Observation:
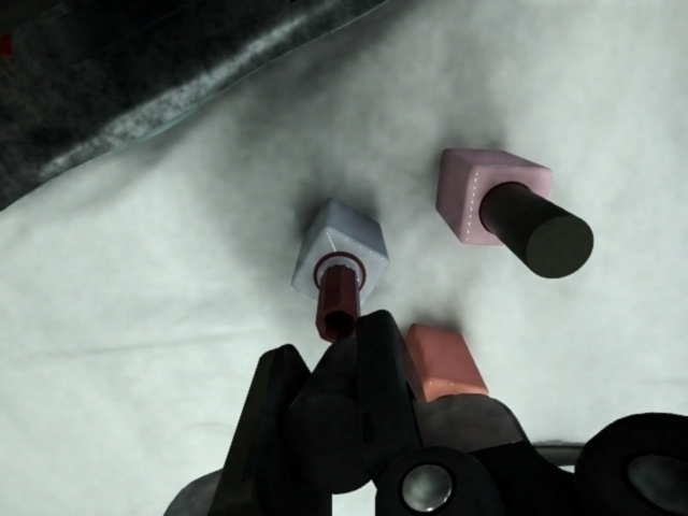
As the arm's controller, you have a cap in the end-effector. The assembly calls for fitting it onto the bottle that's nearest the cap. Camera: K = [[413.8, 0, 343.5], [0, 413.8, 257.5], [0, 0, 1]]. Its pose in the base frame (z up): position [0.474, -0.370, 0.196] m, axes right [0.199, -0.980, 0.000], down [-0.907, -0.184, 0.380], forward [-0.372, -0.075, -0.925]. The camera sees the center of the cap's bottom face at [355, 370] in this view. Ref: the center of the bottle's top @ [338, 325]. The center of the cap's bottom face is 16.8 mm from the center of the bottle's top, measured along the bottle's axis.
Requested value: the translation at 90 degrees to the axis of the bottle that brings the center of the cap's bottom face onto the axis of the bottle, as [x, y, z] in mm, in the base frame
[1.2, 4.6, 0.0]
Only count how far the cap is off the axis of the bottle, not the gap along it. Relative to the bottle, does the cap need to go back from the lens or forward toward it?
Forward toward the lens, 2.2 mm.
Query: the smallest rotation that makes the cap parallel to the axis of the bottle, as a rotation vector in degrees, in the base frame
[12, -17, 0]
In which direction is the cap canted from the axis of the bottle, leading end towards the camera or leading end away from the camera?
away
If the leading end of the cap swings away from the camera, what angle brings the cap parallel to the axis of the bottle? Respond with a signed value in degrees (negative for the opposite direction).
-19
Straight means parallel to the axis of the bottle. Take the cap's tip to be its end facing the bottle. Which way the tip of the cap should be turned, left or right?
It should be turned to the left.
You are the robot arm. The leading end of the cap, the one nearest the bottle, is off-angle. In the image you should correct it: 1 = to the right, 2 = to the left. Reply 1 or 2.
2
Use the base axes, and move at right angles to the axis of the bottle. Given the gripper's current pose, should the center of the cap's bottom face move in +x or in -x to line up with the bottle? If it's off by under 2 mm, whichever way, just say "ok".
ok
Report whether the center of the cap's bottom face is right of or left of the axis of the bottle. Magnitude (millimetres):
right, 4.2 mm
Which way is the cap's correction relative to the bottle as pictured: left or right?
Left
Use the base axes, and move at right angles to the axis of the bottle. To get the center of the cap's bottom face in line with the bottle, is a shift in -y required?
no
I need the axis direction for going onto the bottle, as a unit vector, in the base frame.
[0.00, 0.00, -1.00]
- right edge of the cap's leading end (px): [390, 371]
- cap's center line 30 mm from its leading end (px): [335, 430]
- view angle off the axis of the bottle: 32°
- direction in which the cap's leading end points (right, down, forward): [0.14, -0.06, 0.99]
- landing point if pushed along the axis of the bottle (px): [353, 332]
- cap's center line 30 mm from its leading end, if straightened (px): [359, 481]
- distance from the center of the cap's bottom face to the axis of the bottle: 4.7 mm
